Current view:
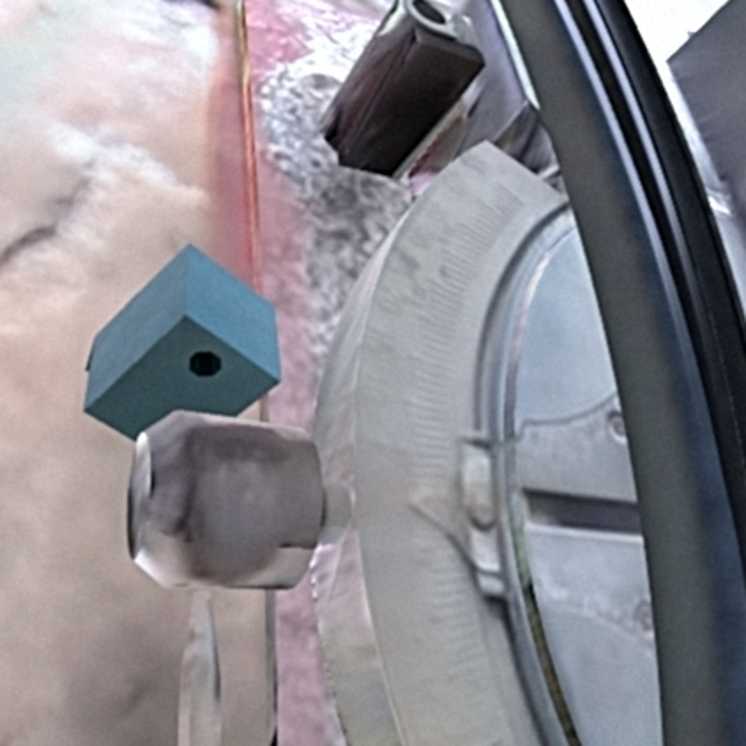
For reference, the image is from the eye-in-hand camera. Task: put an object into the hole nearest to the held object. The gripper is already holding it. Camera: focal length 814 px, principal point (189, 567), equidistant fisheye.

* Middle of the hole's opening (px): (204, 364)
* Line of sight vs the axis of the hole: 40 deg
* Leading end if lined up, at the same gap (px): (203, 577)
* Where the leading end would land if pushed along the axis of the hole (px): (204, 381)
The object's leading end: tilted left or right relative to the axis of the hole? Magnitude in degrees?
0 deg
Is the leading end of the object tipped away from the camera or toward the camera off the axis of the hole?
Toward
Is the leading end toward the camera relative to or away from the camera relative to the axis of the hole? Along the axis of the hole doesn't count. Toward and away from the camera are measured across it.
Away
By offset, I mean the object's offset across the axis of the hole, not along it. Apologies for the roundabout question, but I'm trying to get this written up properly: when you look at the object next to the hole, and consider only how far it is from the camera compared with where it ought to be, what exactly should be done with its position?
Move it closer to the camera
